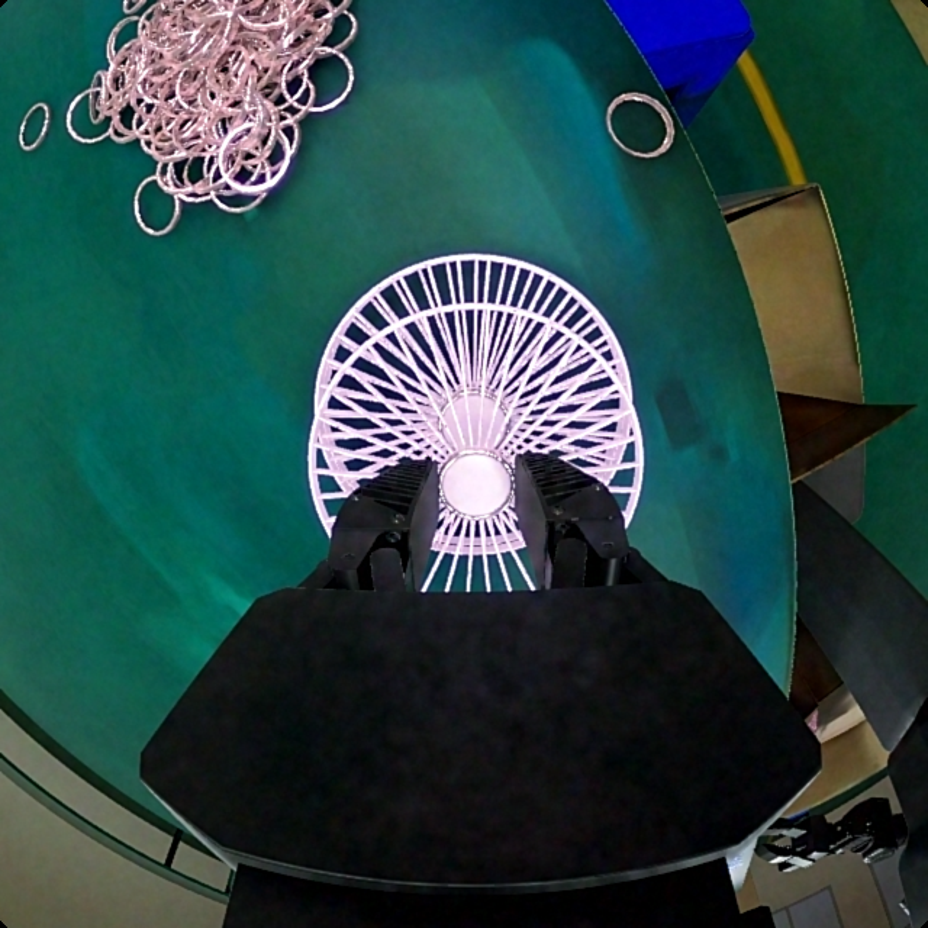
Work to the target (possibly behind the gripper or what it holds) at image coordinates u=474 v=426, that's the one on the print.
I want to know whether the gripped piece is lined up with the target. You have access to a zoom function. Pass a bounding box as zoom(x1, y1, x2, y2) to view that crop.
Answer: zoom(280, 200, 670, 590)
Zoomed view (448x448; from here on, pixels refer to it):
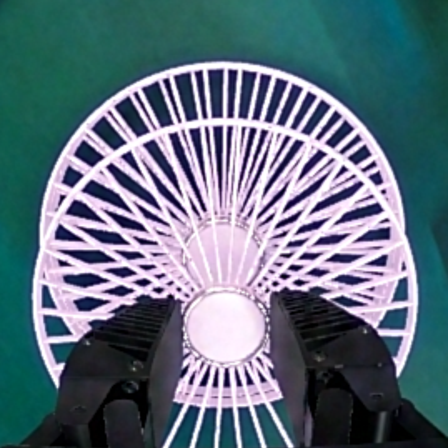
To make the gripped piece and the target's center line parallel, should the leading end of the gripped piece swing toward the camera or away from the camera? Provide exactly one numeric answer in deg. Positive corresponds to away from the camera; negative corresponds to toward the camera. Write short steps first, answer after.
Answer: Leading end at [225, 315]
10 mm back along its center line: [225, 326]
If it were straight, that would be at [225, 328]
The difference has a component of 2.2 px toward the camera
At about 2.52 px/mm, that's 2.2 / 2.52 = 0.9 mm
Its rear end leans asin(0.9 / 10) = 5° that way, so its leading end points away from the camera
So: -5
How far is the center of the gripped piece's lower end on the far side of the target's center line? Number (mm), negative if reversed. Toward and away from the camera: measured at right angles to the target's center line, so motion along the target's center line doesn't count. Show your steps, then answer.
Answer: Leading end at [225, 315], target at [223, 259]
Gap along the axis ≈ 7.9 mm
Pushed straight on, it lands at [225, 306]
Its miss has a component of 46.4 px away from the camera
Scale that way ≈ 2.46 px/mm
Offset = 46.4 / 2.46 = 18.9 mm
So: 18.9
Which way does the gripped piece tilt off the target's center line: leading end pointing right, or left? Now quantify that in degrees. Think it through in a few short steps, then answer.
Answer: Leading end at [225, 315]
10 mm back along its center line: [225, 326]
If it were straight, that would be at [225, 328]
The difference has a component of 0.0 px left
At about 2.86 px/mm, that's 0.0 / 2.86 = 0.0 mm
Its rear end leans asin(0.0 / 10) = 0° that way
So: 0°
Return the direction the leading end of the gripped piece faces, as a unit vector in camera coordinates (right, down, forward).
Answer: [0.02, -0.35, 0.94]
